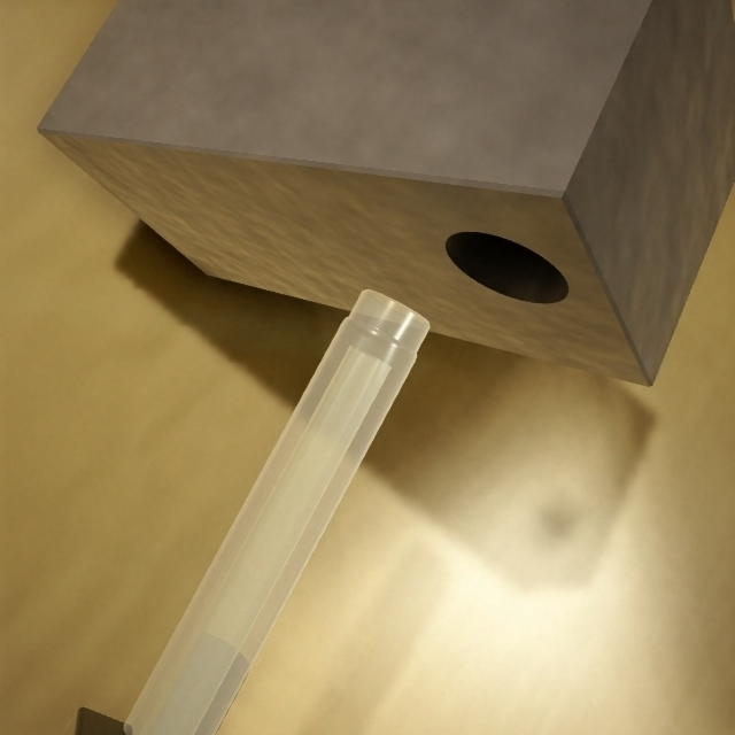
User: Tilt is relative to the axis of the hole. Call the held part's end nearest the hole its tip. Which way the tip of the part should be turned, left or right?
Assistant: It should be turned to the left.
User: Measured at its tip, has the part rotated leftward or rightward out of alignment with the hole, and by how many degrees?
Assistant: Rightward, 3°
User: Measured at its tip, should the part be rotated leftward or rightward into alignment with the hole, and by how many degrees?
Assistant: Leftward, 3°
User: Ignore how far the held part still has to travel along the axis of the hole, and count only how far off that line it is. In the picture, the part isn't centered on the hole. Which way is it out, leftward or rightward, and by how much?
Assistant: Leftward, 10 mm
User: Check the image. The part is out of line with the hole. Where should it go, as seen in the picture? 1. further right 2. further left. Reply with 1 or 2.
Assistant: 1
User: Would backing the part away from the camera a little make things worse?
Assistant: Yes
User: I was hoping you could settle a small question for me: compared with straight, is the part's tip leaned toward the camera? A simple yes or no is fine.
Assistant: Yes
